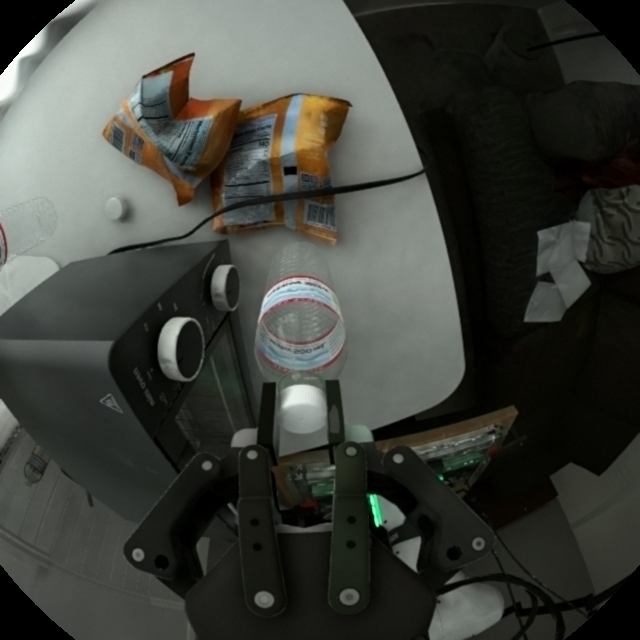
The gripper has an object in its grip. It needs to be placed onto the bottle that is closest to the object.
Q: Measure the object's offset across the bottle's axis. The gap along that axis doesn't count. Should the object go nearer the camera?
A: No
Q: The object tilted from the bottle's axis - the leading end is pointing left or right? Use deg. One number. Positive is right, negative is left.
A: 1
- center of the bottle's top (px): [301, 389]
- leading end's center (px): [302, 402]
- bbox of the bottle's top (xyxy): [277, 371, 326, 405]
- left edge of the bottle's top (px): [276, 389]
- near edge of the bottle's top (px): [301, 371]
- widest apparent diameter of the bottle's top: 50 px
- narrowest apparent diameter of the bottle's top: 34 px
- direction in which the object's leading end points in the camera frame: [-0.05, -0.54, 0.84]
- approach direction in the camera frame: [-0.06, -0.54, 0.84]
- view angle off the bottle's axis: 47 degrees
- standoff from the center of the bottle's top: 12.9 mm
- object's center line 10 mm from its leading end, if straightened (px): [302, 417]
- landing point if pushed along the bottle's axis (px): [301, 385]
